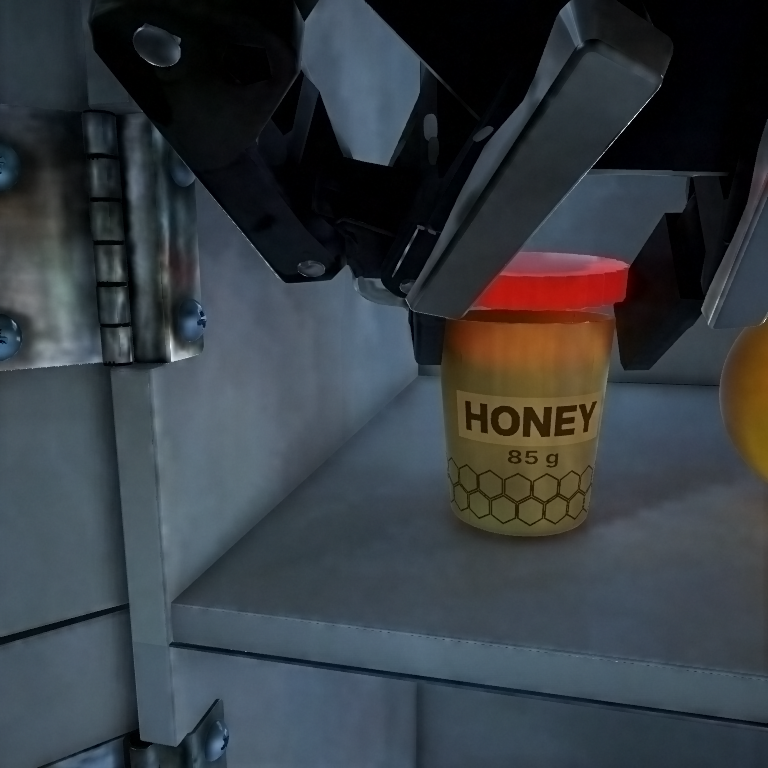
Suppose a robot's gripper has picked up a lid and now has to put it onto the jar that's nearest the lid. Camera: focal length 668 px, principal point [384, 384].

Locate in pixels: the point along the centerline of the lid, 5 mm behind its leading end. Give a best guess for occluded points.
[526, 273]
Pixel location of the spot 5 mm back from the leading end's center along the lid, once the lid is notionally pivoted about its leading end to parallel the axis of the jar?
[526, 272]
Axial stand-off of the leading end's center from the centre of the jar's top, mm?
5.7 mm
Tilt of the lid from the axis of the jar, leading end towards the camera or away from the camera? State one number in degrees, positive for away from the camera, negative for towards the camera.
7
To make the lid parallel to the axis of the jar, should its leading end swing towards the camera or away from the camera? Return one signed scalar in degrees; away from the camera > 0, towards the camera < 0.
-7
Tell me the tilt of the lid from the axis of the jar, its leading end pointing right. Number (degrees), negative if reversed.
-1
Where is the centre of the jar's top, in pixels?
[523, 315]
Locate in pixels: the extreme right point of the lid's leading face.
[627, 294]
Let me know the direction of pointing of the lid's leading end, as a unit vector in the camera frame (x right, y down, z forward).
[0.01, 0.95, 0.30]
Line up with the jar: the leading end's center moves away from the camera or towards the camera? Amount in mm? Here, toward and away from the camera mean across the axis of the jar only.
Hard to tell from this view: probably between 10.0 mm towards and 4.0 mm away. I'd look again from closer, or from another side.
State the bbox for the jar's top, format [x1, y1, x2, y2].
[436, 308, 616, 323]
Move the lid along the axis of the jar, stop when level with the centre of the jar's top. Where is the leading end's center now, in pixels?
[525, 314]
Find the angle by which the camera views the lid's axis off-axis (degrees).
80 degrees
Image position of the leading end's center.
[525, 292]
